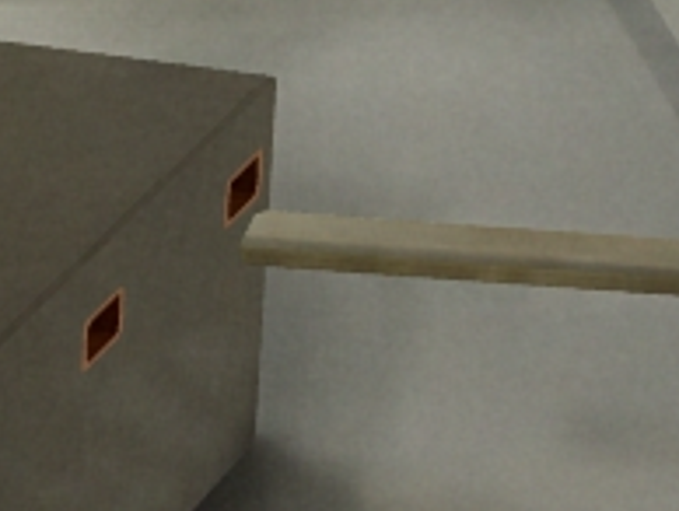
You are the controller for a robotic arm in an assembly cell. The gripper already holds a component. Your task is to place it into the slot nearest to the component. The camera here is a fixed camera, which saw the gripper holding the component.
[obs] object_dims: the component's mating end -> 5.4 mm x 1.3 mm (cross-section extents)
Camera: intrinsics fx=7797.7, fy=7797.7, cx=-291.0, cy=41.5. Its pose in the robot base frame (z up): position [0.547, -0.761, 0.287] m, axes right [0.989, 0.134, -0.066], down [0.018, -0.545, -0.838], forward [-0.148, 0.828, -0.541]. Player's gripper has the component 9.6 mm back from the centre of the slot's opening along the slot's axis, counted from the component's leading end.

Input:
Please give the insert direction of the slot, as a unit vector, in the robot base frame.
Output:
[-0.98, 0.20, 0.00]
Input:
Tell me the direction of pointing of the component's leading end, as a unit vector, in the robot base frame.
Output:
[-0.99, 0.13, -0.04]
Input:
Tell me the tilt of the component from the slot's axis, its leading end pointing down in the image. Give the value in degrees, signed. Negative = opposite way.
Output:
3.9
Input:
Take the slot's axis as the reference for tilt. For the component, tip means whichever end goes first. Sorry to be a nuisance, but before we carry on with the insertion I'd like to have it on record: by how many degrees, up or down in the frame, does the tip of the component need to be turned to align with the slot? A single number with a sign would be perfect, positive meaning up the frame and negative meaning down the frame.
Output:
+3.9°
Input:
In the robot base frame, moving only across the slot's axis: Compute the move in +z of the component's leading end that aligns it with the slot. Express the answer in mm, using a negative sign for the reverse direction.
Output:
-9
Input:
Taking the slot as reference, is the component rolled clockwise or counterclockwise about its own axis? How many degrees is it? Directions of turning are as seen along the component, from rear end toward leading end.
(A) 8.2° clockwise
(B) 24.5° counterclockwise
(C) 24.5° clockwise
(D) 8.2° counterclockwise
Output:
D
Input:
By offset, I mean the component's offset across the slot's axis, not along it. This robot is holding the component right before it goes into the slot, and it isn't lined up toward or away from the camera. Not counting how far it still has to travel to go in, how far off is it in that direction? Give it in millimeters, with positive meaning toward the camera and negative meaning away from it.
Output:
+7 mm
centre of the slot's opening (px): x=103, y=328
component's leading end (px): x=248, y=237
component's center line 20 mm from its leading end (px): x=599, y=260
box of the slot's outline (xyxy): [85, 291, 120, 365]
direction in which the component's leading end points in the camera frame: [-0.96, -0.06, 0.28]
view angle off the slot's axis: 75.3°
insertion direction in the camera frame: [-0.94, -0.12, 0.31]
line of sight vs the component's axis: 77.9°
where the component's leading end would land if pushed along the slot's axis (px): x=85, y=215
